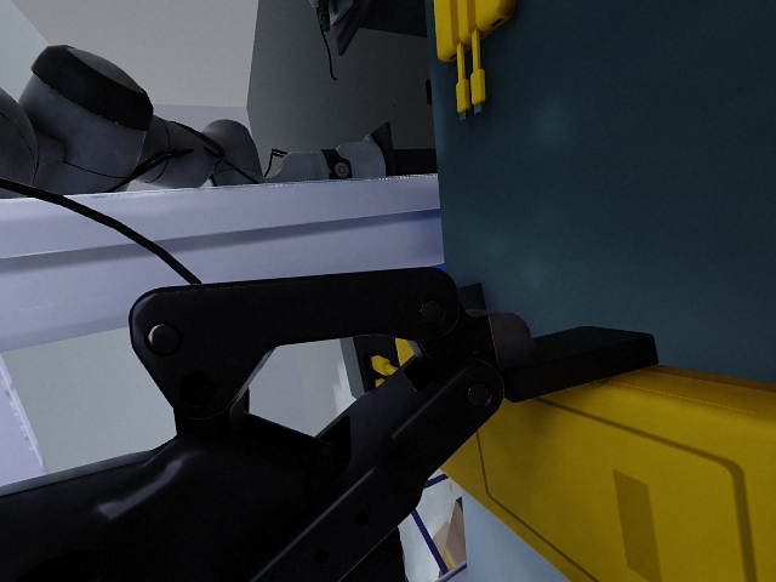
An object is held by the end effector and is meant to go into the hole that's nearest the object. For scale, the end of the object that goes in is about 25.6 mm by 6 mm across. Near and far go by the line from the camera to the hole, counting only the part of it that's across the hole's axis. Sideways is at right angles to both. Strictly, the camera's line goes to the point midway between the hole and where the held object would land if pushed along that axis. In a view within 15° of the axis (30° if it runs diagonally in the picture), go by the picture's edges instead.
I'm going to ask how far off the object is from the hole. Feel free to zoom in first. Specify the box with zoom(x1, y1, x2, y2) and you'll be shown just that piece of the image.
zoom(310, 310, 440, 440)
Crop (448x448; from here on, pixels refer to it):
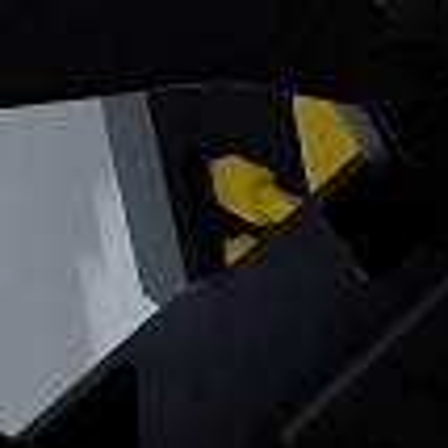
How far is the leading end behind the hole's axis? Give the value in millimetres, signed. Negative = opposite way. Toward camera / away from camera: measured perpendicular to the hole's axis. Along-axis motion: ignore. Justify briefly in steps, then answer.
Leading end at (220, 213), hole at (209, 210)
Gap along the axis ≈ 12.2 mm
Pushed straight in, it lands at (198, 203)
Its miss has a component of 13.1 px toward the viewer
Scale that way ≈ 4.35 px/mm
Offset = 13.1 / 4.35 = 3.0 mm
Answer: -3.0
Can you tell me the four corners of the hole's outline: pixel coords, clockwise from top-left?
(179, 152), (213, 142), (239, 267), (206, 279)
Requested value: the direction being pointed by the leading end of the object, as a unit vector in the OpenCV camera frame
[-0.42, 0.03, 0.91]
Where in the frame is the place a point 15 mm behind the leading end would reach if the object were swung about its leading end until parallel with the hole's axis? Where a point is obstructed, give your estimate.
(249, 227)
